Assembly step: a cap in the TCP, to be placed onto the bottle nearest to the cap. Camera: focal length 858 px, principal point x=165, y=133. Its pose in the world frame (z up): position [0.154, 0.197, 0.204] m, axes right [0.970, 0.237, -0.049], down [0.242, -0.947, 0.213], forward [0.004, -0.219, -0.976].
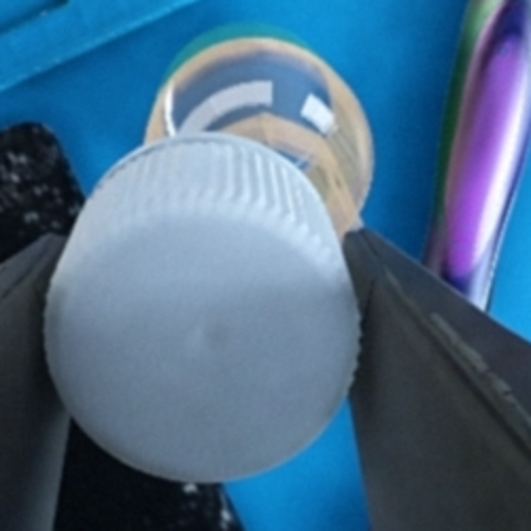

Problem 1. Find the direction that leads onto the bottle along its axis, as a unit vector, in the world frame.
[0.00, 0.00, -1.00]

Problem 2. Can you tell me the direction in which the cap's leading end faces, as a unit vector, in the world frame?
[0.01, 0.03, -1.00]

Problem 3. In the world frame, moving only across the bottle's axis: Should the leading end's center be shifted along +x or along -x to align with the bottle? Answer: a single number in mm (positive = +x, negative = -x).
10.5

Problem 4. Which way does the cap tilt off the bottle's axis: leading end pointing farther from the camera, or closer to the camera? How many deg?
closer, 1.4 deg

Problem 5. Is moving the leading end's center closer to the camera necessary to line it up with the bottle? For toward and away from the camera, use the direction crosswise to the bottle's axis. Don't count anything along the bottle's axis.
no

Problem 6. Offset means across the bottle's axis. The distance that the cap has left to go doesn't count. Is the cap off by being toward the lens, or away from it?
Toward the lens, 4.7 mm.

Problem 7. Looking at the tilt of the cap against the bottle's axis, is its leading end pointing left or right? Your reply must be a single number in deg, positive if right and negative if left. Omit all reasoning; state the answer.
1.1

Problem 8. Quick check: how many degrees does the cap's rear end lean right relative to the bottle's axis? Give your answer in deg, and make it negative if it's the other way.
-1.1

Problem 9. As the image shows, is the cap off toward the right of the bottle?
No

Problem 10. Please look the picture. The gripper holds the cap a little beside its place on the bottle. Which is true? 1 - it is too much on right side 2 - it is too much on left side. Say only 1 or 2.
2

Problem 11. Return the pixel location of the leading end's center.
x=204, y=257

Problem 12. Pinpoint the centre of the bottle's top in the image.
x=272, y=225

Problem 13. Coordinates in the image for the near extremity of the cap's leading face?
x=188, y=131

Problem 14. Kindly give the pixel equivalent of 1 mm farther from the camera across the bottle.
6.4

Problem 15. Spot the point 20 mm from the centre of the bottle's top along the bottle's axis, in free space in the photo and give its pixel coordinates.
x=283, y=276

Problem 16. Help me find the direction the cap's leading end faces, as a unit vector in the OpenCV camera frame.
[0.06, -0.24, 0.97]

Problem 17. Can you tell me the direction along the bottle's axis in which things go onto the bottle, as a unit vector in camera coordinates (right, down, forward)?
[0.05, -0.21, 0.98]

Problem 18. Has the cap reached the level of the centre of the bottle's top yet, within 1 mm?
no

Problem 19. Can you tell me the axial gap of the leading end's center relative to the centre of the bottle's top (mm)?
22.9 mm

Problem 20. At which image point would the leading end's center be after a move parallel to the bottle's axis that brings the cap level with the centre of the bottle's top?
x=205, y=202

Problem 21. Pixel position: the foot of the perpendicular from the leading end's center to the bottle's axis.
x=285, y=285
